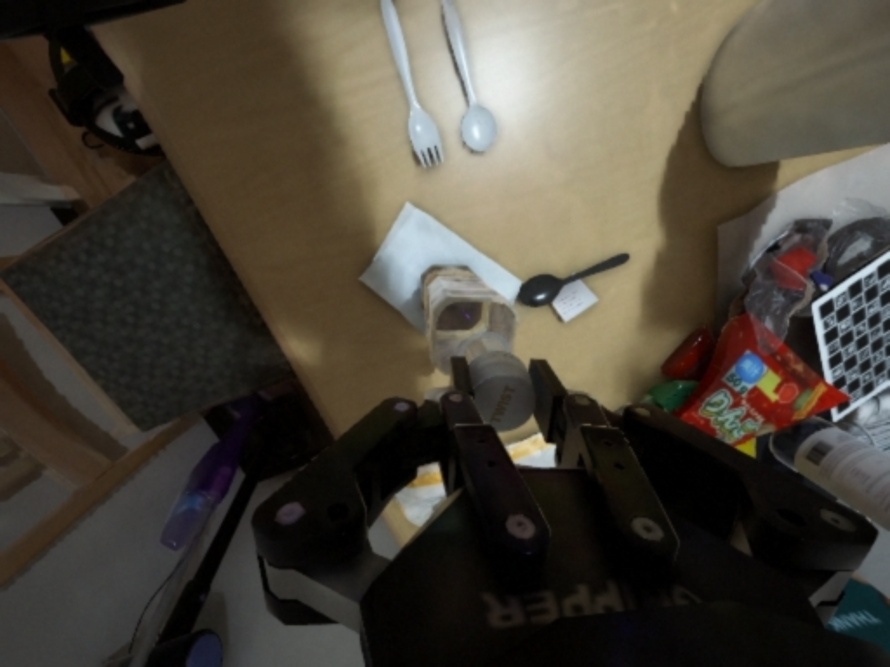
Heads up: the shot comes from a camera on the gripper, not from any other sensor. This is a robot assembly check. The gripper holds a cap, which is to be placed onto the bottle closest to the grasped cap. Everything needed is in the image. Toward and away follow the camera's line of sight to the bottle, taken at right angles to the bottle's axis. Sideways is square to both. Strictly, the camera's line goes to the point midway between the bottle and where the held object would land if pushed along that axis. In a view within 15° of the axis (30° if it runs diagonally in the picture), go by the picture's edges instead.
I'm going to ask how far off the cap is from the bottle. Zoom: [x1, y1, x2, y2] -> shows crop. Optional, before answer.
[420, 280, 600, 460]
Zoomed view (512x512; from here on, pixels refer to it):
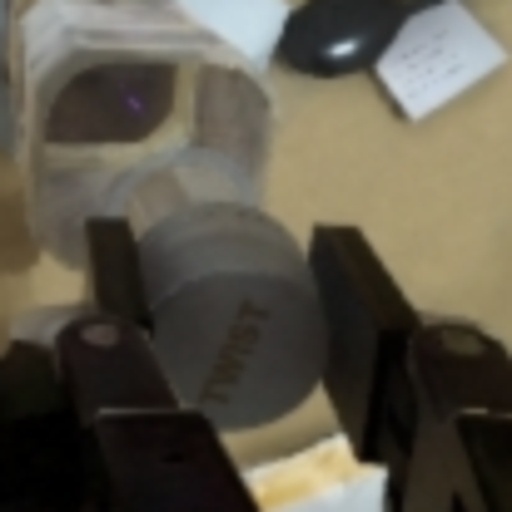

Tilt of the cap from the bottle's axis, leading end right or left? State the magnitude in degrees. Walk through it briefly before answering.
Leading end at (214, 286)
20 mm back along its center line: (233, 350)
If it were straight, that would be at (246, 345)
The difference has a component of 13.2 px left
At about 6.61 px/mm, that's 13.2 / 6.61 = 2.0 mm
Its back end leans asin(2.0 / 20) = 6° that way, so its leading end points right
=> Right, 6°

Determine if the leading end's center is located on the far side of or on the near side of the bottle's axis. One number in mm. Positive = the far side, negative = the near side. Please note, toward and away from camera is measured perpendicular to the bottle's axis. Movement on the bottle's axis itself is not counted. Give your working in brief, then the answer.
Leading end at (214, 286), bottle at (203, 259)
Gap along the axis ≈ 22.3 mm
Pushed straight on, it lands at (186, 235)
Its miss has a component of 30.0 px to the near side
Scale that way ≈ 4.63 px/mm
Offset = 30.0 / 4.63 = 6.5 mm
=> -6.5

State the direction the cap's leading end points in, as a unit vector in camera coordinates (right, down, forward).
[-0.01, -0.36, 0.93]

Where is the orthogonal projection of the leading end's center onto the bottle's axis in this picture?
(233, 314)
